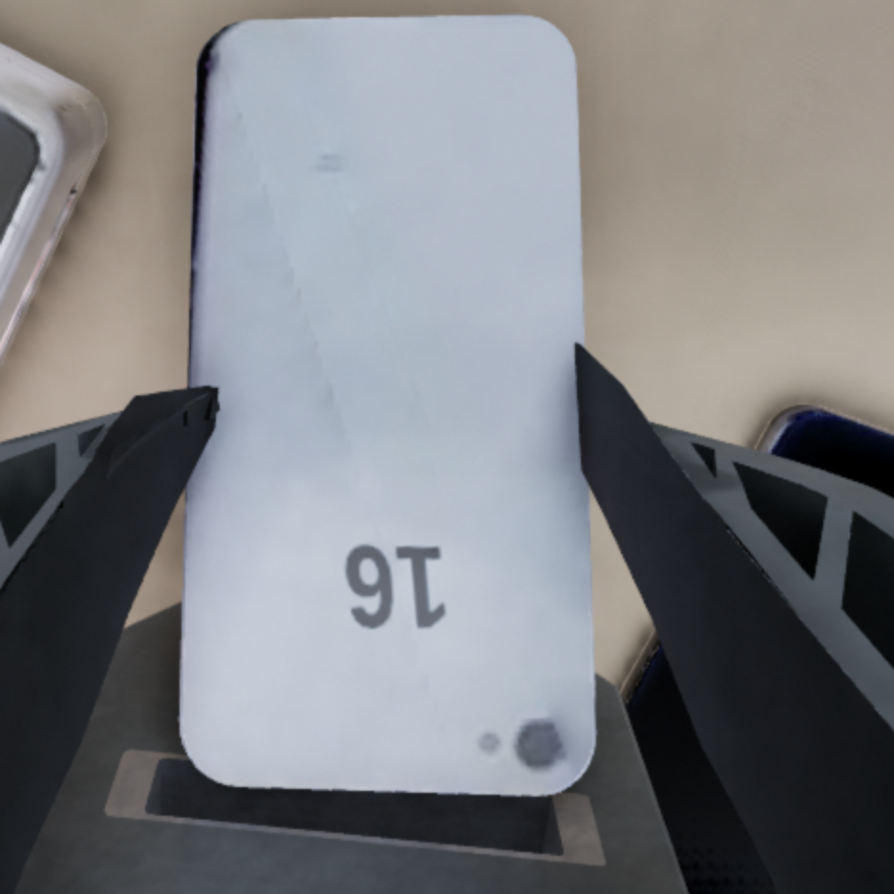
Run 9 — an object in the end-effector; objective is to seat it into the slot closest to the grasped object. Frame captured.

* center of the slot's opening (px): (352, 804)
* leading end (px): (384, 777)
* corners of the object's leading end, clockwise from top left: (213, 756), (557, 767), (569, 800), (203, 788)
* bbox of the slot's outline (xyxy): [143, 757, 564, 856]
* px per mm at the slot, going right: 6.9
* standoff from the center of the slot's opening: 6 mm
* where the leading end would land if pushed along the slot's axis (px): (381, 807)
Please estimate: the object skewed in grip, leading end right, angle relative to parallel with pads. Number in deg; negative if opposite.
0.3
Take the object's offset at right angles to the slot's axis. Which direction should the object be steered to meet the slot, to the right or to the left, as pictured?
It should be steered to the left.
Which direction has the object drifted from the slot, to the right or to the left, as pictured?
It has drifted to the right.
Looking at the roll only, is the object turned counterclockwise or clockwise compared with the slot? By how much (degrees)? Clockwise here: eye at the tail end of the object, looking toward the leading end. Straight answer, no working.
clockwise, 0.5 deg
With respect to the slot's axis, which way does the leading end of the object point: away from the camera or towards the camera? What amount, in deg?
towards, 21.4 deg
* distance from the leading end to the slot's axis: 4 mm
